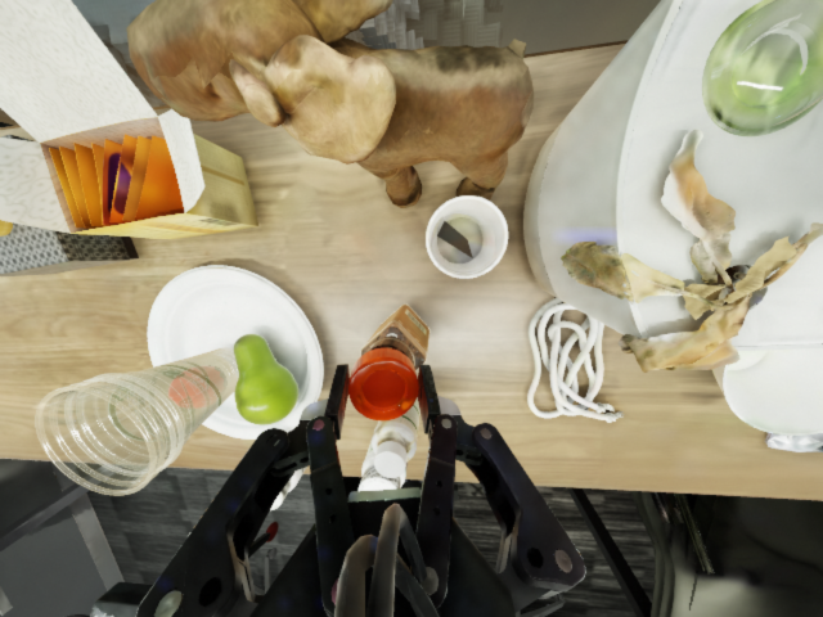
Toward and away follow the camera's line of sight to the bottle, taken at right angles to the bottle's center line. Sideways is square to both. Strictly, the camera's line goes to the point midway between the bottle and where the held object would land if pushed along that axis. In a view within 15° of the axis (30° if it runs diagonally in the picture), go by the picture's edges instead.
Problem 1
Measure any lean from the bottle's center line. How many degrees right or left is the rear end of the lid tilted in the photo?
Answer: 12° right.

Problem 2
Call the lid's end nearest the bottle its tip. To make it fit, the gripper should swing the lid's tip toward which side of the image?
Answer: Right

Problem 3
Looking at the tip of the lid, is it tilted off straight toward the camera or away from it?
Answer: Away

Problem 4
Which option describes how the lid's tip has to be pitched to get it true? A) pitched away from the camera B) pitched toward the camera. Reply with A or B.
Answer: B

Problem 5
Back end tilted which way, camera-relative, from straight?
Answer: Toward the camera.
